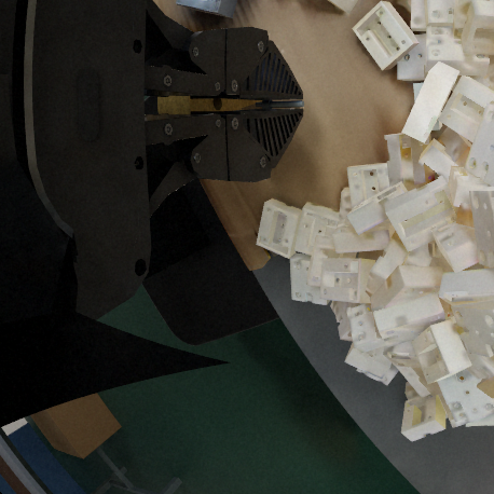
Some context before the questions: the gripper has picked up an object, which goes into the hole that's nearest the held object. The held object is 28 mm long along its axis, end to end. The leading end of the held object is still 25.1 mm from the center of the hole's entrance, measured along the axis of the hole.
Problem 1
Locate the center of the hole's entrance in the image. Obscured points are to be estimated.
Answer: (217, 102)

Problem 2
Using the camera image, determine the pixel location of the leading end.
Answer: (256, 104)

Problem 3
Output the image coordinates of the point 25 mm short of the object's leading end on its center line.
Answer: (297, 104)

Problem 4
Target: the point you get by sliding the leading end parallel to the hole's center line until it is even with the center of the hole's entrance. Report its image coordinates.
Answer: (219, 109)

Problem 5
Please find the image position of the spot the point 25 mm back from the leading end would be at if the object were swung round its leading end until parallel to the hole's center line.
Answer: (297, 99)

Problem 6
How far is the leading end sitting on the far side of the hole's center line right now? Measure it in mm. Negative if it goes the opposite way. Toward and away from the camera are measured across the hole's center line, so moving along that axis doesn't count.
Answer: 1

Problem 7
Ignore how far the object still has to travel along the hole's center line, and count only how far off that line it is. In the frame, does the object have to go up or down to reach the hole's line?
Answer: It has to go up in the frame.

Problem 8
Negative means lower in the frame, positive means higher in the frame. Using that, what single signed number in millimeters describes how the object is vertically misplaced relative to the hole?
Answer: -4 mm

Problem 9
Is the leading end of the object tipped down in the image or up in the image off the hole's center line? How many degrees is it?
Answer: up, 6 deg

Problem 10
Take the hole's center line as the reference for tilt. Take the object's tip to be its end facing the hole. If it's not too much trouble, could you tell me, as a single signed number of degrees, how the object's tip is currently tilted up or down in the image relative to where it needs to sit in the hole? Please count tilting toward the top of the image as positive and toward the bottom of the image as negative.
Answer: +6°
